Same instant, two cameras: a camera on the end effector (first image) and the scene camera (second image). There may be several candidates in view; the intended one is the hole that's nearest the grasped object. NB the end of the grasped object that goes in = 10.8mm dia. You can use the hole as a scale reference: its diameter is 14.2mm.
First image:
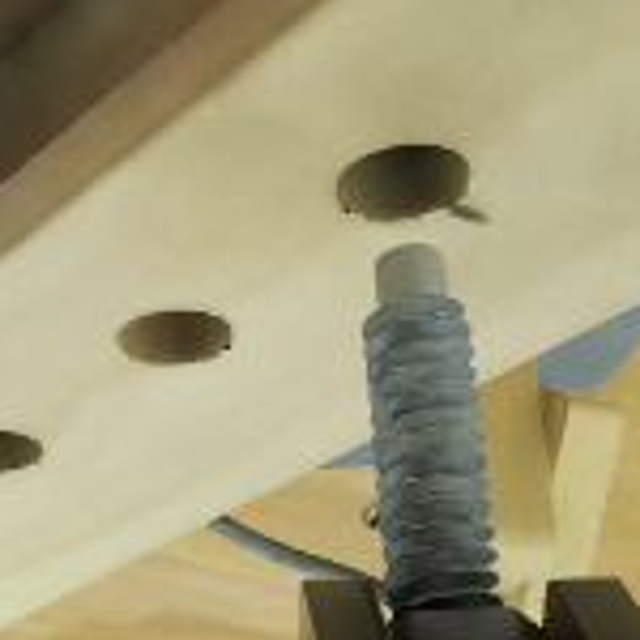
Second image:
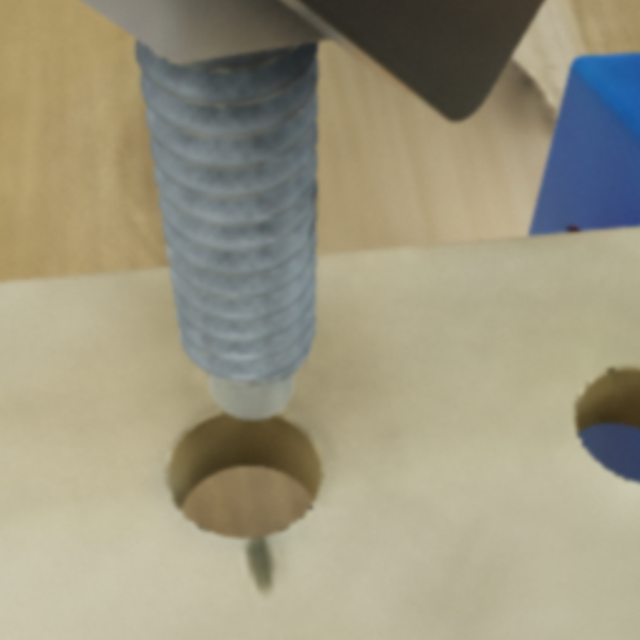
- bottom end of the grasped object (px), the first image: [408, 259]
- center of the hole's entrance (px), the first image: [403, 185]
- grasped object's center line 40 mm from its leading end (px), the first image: [447, 627]
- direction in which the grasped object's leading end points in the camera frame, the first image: [-0.04, -0.95, 0.31]
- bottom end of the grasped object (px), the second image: [252, 389]
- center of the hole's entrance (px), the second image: [245, 471]
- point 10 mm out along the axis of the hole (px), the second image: [240, 408]
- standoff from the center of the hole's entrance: 10.2 mm
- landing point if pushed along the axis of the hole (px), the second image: [256, 453]
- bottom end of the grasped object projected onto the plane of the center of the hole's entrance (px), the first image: [399, 173]
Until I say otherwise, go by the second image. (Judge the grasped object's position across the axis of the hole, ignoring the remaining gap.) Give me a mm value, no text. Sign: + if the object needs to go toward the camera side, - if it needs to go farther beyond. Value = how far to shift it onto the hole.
1.9
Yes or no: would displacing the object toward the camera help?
Yes
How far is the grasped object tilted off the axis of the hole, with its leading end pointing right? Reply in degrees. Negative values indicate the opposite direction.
1
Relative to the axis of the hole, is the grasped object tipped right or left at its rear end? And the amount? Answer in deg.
left, 1 degree
